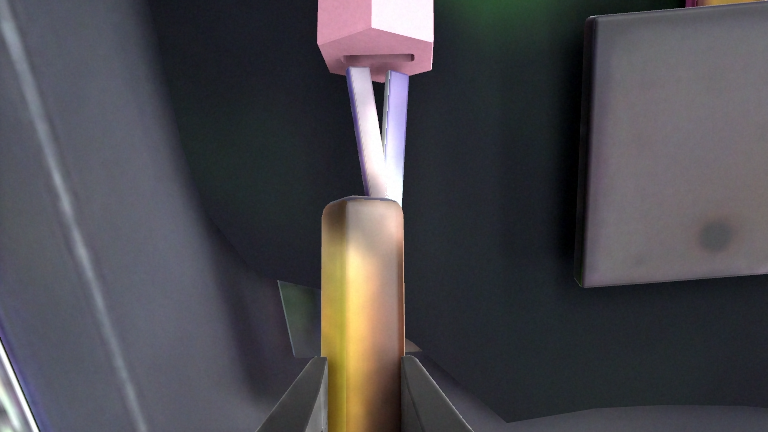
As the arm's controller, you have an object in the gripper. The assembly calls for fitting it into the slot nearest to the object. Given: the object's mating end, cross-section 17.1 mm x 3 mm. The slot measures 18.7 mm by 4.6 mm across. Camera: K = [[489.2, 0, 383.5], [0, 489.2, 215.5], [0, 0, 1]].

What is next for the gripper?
Roll the object 30.4 degrees anticlockwise, as seen from its rear end. Then guide it straight in.

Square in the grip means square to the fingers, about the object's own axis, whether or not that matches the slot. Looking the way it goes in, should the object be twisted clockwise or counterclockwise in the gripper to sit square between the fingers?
It should be twisted counterclockwise in the gripper.
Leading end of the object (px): (378, 68)
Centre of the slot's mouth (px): (377, 58)
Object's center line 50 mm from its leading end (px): (377, 266)
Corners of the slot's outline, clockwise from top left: (339, 55), (414, 53), (414, 61), (342, 63)
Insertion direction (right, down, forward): [0.01, -0.99, 0.12]
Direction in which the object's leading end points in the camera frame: [0.00, -0.99, 0.11]
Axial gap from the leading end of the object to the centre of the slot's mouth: 2.5 mm
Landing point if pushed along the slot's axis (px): (378, 59)
